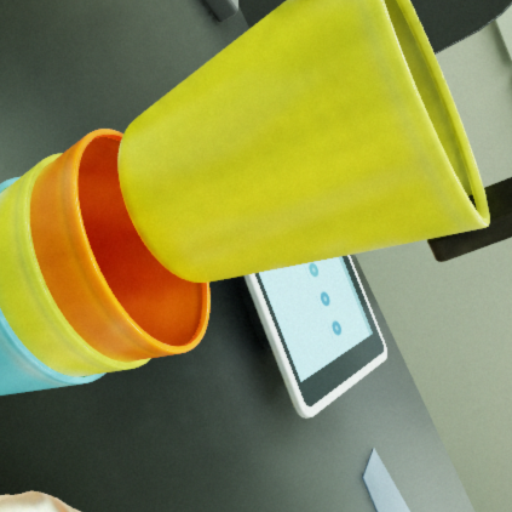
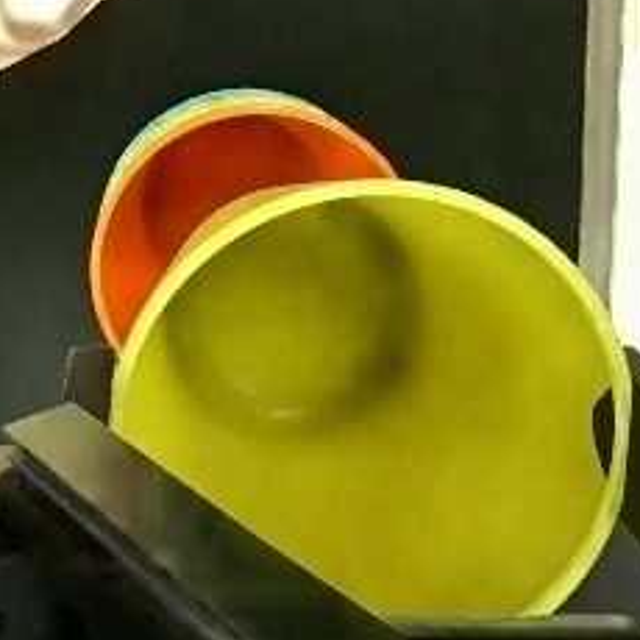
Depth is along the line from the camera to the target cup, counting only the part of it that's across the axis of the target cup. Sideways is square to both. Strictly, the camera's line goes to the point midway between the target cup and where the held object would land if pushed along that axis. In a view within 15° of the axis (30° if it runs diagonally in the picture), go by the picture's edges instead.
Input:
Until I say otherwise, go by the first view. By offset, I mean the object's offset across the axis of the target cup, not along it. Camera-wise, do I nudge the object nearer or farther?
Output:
nearer
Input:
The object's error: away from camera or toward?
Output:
Away from the camera.
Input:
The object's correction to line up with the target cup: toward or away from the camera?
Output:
Toward
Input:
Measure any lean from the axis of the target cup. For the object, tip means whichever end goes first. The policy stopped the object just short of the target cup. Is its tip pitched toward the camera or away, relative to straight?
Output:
Its tip is pitched away from the camera.
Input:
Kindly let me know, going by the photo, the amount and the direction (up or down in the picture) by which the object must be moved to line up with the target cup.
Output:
Down, 8.0 mm
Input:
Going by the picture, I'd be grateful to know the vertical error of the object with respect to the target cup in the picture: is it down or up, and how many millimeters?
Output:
Up, 8.0 mm
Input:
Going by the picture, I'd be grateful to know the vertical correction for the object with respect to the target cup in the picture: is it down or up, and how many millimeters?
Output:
Down, 8.0 mm
